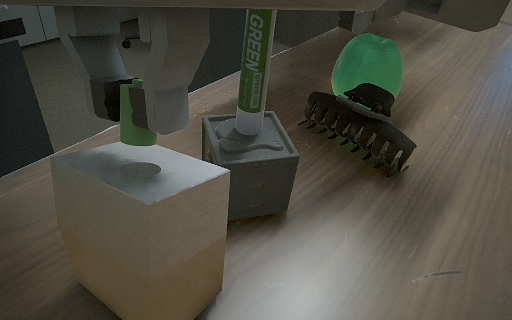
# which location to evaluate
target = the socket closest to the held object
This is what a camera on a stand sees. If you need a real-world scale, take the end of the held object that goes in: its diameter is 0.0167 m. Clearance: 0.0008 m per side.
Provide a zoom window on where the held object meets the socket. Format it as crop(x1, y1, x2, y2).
crop(80, 60, 230, 210)
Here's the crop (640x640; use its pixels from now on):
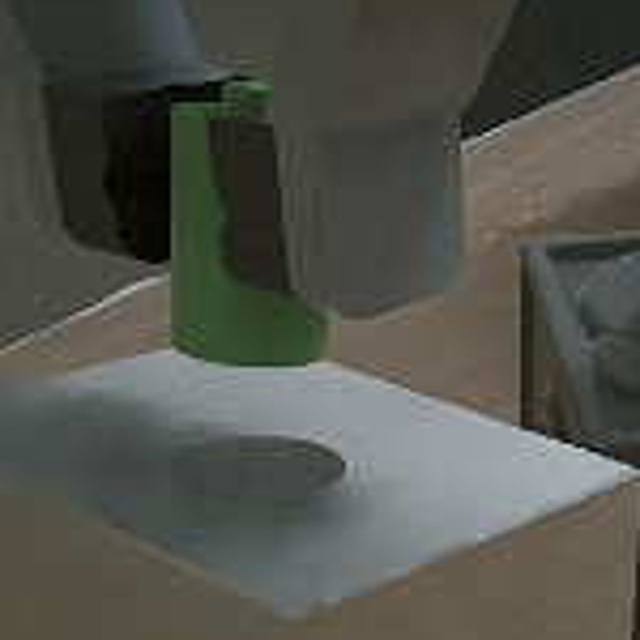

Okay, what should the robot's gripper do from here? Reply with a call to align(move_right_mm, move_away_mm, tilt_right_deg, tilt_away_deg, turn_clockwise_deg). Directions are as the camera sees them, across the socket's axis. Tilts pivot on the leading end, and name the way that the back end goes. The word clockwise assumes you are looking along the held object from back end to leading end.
align(0.2, -6.4, -5, -3, 0)

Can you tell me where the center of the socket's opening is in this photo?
(254, 467)

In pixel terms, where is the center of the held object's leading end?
(249, 349)

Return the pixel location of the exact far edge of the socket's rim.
(253, 436)

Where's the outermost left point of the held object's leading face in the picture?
(169, 344)

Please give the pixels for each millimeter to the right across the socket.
10.2

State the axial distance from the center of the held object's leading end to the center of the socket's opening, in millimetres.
10.6 mm

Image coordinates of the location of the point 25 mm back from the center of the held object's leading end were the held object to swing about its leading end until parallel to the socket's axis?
(242, 107)

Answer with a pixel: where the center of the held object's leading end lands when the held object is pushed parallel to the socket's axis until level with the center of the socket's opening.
(252, 445)
